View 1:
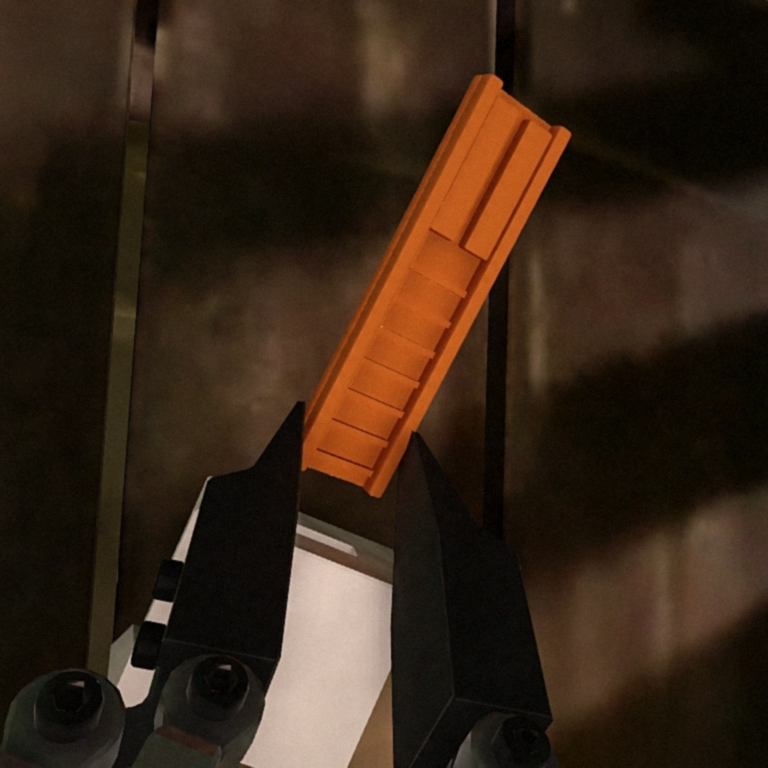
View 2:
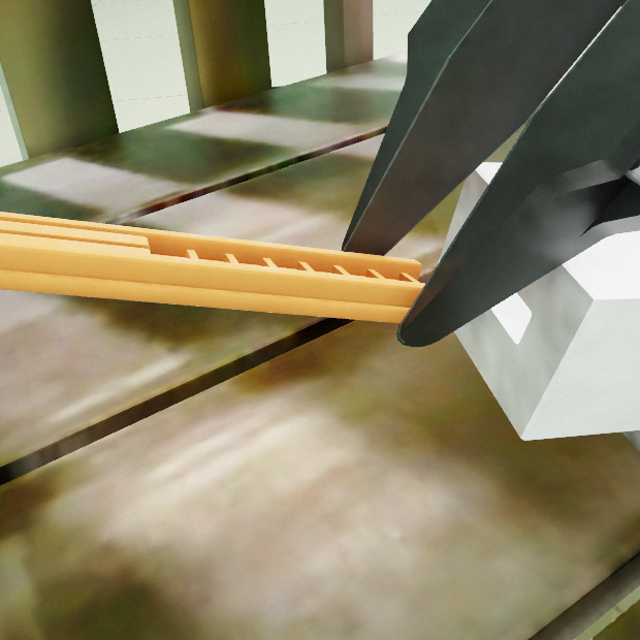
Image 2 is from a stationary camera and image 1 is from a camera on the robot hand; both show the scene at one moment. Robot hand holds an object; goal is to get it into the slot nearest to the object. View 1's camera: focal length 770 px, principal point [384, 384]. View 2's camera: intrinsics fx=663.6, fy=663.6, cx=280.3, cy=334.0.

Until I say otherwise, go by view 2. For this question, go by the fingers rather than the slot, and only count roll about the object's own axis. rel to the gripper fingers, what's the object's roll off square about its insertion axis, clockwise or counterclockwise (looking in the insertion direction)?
counterclockwise
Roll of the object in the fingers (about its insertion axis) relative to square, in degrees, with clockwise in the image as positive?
-17°
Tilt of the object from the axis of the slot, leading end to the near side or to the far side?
Far side
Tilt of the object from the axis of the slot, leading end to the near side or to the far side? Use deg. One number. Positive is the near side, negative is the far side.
-2
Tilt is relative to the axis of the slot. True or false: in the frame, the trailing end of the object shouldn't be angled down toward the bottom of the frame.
False
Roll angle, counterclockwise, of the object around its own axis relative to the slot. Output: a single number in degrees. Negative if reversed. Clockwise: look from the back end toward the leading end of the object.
19
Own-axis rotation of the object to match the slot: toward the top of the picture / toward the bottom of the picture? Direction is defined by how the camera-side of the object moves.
Down
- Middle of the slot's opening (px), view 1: [305, 531]
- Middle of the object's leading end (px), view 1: [331, 477]
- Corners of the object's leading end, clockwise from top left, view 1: [280, 454], [368, 486], [381, 500], [290, 468]
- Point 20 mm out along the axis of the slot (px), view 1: [351, 428]
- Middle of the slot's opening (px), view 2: [496, 292]
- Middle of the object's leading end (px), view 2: [437, 291]
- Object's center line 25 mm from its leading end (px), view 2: [289, 277]
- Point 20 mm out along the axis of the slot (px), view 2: [383, 295]
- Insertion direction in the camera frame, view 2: [0.97, -0.04, 0.24]
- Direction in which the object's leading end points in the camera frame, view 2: [0.96, 0.07, 0.28]
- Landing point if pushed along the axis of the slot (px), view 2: [496, 290]
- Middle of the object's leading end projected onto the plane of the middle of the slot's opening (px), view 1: [307, 532]
